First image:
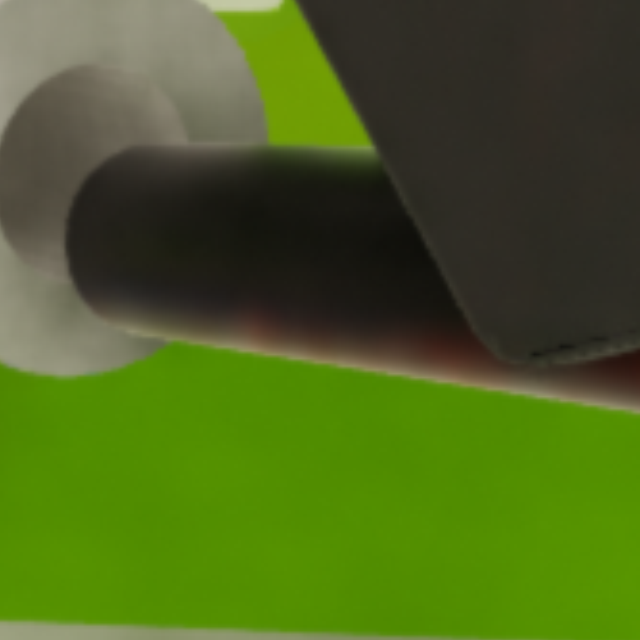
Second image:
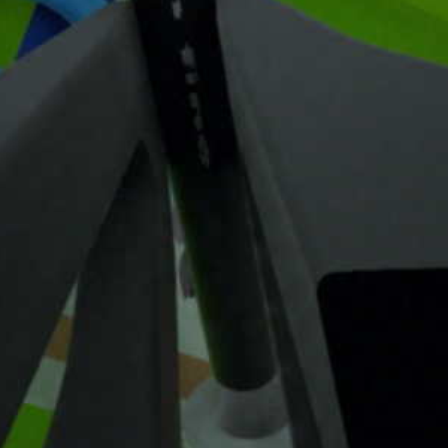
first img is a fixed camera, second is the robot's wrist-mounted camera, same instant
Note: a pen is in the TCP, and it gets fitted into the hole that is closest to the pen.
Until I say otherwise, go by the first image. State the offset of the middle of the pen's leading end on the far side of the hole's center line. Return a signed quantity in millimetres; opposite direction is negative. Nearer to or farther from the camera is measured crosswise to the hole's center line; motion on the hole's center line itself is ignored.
0.9
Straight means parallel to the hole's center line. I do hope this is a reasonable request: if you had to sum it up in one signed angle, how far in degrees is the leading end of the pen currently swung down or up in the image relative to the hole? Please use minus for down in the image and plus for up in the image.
-5°
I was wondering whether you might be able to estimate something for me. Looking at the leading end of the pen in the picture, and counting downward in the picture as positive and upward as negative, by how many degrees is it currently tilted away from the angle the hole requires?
+5°
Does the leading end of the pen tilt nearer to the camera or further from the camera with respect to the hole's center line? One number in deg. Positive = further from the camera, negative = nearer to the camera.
3
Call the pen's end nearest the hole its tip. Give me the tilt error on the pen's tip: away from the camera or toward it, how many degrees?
Away from the camera, 3°
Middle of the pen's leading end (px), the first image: (143,238)
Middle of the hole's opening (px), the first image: (91,175)
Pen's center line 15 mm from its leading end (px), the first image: (305,252)
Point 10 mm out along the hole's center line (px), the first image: (194,200)
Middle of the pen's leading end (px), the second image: (246,369)
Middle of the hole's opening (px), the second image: (254,408)
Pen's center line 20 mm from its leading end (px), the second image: (225,252)
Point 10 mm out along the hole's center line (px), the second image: (242,351)
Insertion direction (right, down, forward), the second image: [0.19, 0.86, 0.47]
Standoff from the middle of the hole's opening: 5.0 mm
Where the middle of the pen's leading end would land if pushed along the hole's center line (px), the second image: (252,396)
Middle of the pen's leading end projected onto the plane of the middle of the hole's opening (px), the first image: (94,224)
